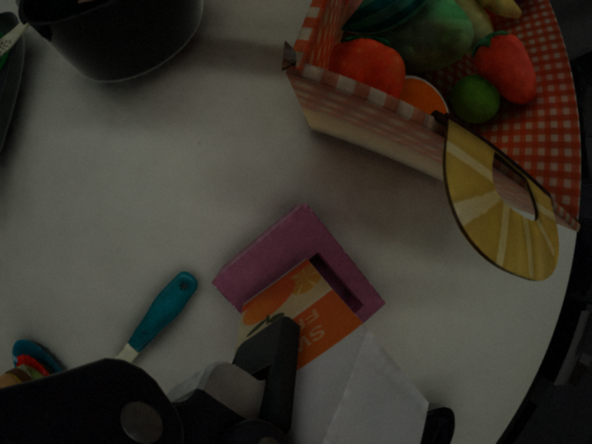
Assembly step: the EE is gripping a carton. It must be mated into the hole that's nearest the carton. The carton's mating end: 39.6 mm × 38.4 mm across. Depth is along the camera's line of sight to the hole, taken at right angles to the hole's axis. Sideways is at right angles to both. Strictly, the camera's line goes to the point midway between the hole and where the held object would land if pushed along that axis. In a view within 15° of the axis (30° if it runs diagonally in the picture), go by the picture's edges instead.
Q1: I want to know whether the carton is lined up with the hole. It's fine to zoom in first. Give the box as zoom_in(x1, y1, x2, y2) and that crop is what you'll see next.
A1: zoom_in(90, 104, 430, 444)
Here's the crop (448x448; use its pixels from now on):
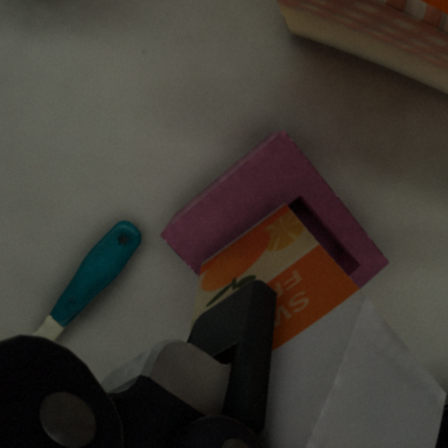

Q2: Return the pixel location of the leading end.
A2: (273,268)

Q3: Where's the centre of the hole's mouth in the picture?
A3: (291,265)

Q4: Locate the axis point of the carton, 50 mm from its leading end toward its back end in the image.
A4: (301,342)

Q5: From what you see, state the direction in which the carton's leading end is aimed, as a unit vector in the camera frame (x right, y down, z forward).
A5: [-0.14, -0.07, 0.99]

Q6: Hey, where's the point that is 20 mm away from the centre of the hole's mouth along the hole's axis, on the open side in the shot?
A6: (302,286)

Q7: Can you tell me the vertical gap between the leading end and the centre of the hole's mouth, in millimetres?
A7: 1 mm

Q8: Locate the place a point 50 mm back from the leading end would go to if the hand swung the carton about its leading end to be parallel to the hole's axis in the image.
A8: (300,338)

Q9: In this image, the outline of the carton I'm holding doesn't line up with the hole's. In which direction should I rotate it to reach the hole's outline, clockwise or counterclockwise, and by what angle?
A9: Counterclockwise, 2°.

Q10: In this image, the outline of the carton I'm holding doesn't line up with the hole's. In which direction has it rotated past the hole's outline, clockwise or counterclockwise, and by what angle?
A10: Clockwise, 2°.

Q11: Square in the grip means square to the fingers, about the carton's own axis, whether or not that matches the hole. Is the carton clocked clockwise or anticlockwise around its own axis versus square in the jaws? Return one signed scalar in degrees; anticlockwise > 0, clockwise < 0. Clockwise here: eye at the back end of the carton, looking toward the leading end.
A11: -6

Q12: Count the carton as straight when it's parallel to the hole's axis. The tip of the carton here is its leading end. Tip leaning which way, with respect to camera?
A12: Toward the camera.

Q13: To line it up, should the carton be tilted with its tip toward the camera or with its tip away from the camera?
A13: Tilt it 2° with its tip away from the camera.
